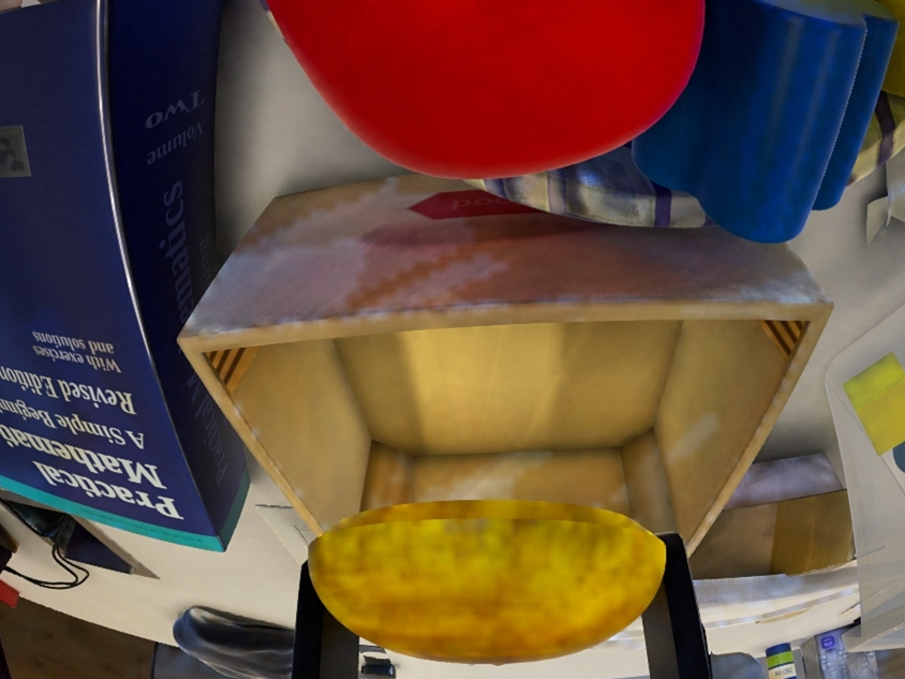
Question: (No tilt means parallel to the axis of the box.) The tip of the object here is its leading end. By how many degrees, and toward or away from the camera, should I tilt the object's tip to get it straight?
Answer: 11 degrees, away from the camera.
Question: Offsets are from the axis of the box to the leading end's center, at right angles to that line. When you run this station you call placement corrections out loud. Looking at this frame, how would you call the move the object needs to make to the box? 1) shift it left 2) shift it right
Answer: 2
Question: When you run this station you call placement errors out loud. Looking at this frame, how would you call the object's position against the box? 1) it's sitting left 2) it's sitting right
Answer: 1
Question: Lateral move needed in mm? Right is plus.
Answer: 6.2 mm
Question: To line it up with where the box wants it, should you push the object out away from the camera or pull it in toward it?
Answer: Push out
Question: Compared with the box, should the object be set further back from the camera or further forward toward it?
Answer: Further back
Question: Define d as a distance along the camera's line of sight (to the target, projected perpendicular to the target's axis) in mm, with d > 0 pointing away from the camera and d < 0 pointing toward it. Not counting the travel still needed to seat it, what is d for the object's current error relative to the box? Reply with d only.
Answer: -23.5
